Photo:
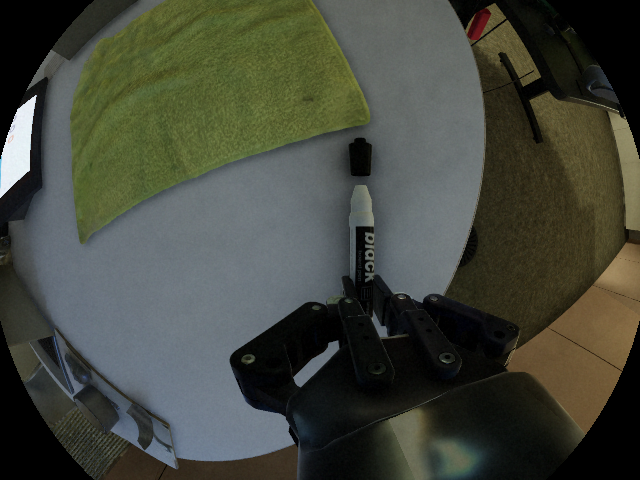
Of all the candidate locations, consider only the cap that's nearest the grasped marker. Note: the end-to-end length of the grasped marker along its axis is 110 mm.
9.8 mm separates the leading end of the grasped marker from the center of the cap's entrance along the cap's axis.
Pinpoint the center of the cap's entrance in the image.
[360, 174]
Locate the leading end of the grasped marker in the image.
[360, 186]
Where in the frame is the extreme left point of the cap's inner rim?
[350, 174]
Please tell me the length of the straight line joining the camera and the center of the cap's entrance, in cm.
17.1 cm
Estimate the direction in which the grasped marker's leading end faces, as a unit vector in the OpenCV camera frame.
[-0.01, -1.00, -0.02]
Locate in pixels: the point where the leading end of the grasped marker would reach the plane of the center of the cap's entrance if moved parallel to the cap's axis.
[360, 172]
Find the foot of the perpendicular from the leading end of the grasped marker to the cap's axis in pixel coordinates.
[360, 187]
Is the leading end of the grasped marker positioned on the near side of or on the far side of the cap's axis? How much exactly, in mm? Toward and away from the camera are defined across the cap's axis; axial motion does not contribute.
Hard to tell from this view: probably between 15 mm to the near side and 3 mm to the far side. A closer look or another angle would help.
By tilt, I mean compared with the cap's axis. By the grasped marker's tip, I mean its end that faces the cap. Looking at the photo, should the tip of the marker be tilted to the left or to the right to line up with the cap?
To the right.
